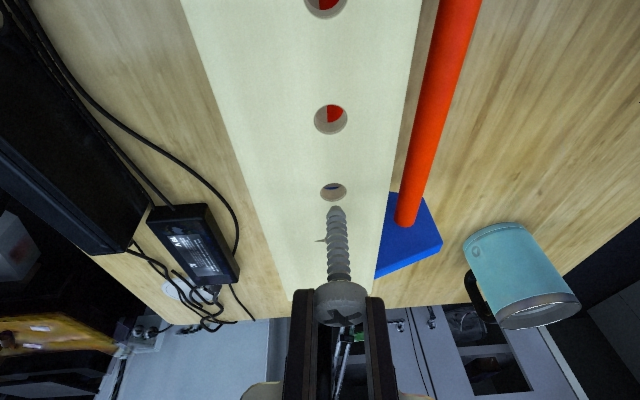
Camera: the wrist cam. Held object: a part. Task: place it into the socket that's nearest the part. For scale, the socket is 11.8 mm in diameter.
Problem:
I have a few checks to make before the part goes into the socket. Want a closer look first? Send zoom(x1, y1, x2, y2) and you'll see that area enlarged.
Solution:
zoom(280, 160, 410, 290)
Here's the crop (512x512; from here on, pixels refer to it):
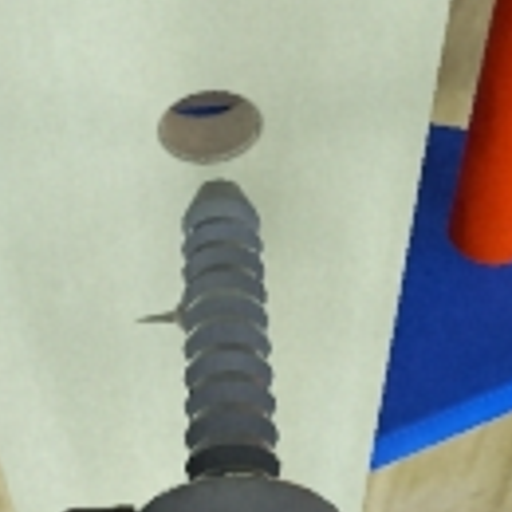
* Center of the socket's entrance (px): [210, 129]
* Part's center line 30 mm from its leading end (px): [230, 417]
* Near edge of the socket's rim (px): [205, 94]
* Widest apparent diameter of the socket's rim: 98 px
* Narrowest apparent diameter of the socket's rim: 67 px
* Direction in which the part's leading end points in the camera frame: [0.00, -0.70, 0.71]

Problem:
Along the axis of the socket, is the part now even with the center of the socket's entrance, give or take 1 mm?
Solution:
No
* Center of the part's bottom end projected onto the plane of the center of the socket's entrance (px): [210, 127]

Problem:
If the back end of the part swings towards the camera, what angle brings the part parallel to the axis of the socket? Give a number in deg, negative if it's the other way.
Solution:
-3

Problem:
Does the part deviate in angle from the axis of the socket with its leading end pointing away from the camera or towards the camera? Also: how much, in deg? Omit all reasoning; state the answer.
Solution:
Away, 3°

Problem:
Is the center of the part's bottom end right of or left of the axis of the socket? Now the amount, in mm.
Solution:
0.0 mm

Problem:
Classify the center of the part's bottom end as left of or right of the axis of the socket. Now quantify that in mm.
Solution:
0.0 mm

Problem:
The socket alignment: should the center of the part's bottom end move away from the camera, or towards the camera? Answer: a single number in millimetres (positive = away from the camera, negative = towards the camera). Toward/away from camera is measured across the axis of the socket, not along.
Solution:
0.3

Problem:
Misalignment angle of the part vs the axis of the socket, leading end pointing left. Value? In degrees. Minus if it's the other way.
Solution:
-4

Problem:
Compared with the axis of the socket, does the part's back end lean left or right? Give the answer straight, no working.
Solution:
Left
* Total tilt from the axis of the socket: 5°
